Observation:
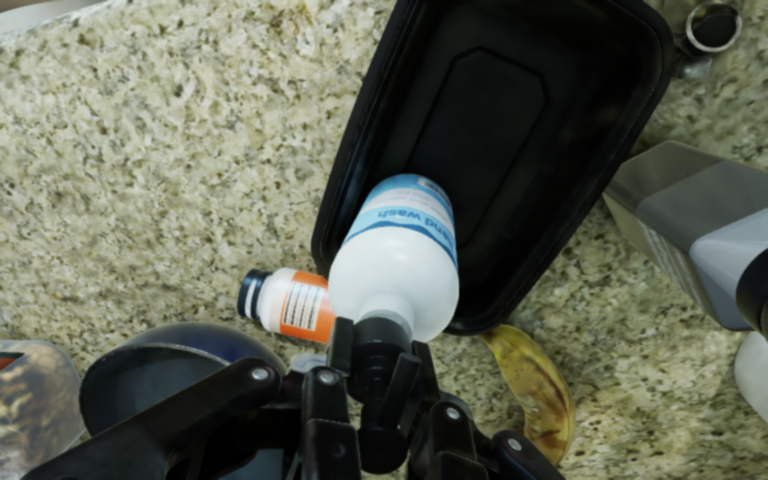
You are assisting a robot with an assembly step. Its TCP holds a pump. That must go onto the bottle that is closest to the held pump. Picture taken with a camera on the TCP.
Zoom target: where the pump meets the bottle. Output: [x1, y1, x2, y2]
[250, 250, 480, 480]
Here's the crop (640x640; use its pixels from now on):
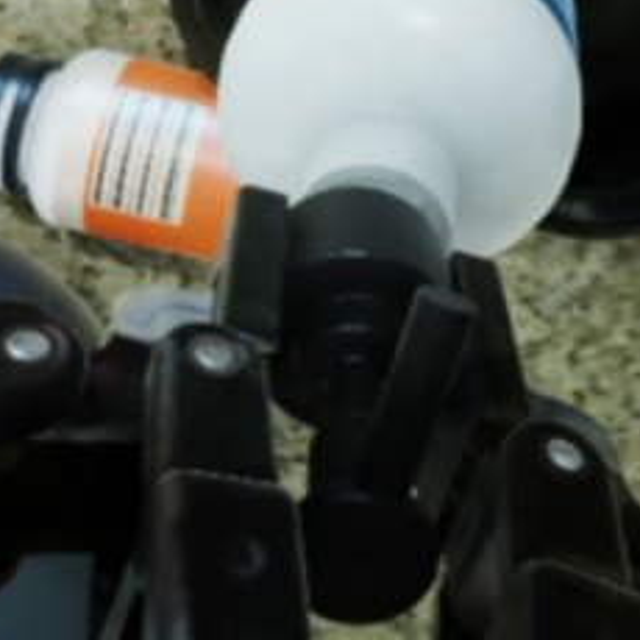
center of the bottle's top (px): (372, 231)
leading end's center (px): (352, 270)
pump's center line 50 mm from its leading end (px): (358, 529)
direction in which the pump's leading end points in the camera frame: [-0.03, -0.28, 0.96]
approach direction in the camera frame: [0.12, -0.40, 0.91]
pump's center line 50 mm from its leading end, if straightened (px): (288, 570)
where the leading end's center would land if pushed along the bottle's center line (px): (360, 233)
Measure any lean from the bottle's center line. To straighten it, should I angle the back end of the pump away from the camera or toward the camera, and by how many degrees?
Away from the camera, 8 degrees
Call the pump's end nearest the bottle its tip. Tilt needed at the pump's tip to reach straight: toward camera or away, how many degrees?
Toward, 8°
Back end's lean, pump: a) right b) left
a
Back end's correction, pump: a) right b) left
b
